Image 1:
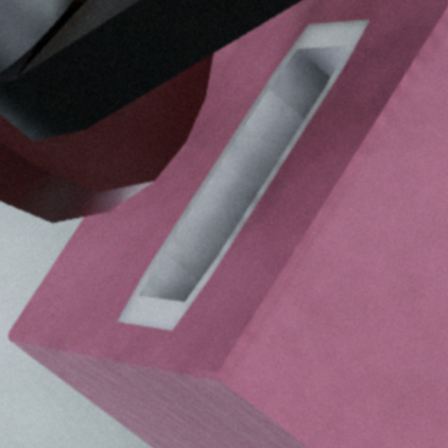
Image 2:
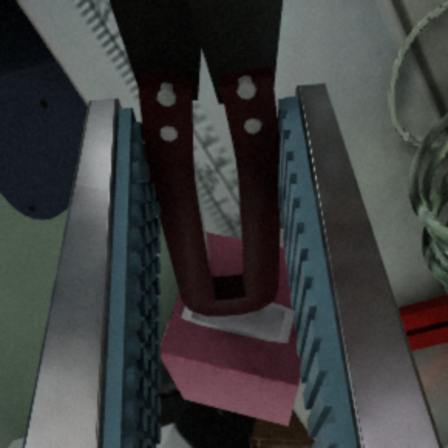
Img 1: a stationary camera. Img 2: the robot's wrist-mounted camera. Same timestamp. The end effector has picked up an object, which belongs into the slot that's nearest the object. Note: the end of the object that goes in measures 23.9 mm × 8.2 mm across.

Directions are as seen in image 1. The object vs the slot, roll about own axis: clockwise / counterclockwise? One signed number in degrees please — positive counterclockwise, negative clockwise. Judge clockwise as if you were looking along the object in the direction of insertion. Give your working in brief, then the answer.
Across its leading end, its midline runs from (140, 208) to (204, 65)
Matched to the slot, that would run from (126, 214) to (219, 57)
So it's rolled about 20° counterclockwise
Answer: 20
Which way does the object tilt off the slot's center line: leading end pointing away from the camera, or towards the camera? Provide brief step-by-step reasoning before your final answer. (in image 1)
If it were straight, the object would be seen about 69° from end-on
It's seen about 75° from end-on
Its rear end leans 75 - 69 = 6° away from the camera, so its leading end points towards the camera
Answer: towards
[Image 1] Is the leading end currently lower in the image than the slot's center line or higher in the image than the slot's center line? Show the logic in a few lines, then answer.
Leading end at (172, 135), slot at (243, 171)
Gap along the axis ≈ 6.9 mm
Pushed straight in, it lands at (235, 186)
Its miss has a component of 17.1 px down in the image
Scale that way ≈ 12.42 px/mm
Offset = 17.1 / 12.42 = 1.4 mm
Answer: lower
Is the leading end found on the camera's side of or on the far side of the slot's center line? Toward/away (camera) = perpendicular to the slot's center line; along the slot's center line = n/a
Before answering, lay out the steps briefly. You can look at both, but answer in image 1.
Image 1: leading end at (172, 135), slot at (243, 171)
Image 2: leading end at (231, 303), slot at (238, 314)
Let g be the gap along the axis, d the offset away from image 1's camera, and s the offset downward in image 1
s ≈ 1.4 mm
In image 1 it looks 6.1 mm out along the axis: 0.92 g + 0.4 d = 6.1
In image 2 it looks -1.5 mm across the axis (right is positive): 0.6 d - 0.8 s = -1.5
Solving: g = 6.9 mm, d = -0.6 mm
Answer: camera's side
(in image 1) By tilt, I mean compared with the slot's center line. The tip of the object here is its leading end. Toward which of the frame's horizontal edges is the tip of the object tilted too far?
Toward the top edge
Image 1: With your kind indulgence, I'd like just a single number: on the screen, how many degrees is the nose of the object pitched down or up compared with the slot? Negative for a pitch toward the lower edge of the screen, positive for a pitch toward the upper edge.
+4°
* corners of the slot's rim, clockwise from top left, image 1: (294, 48), (351, 45), (188, 302), (135, 295)
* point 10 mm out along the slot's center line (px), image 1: (153, 97)
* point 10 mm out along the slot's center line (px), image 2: (236, 299)
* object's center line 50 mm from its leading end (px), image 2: (215, 160)
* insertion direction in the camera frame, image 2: [0.02, 0.45, 0.89]
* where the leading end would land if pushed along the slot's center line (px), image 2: (232, 314)
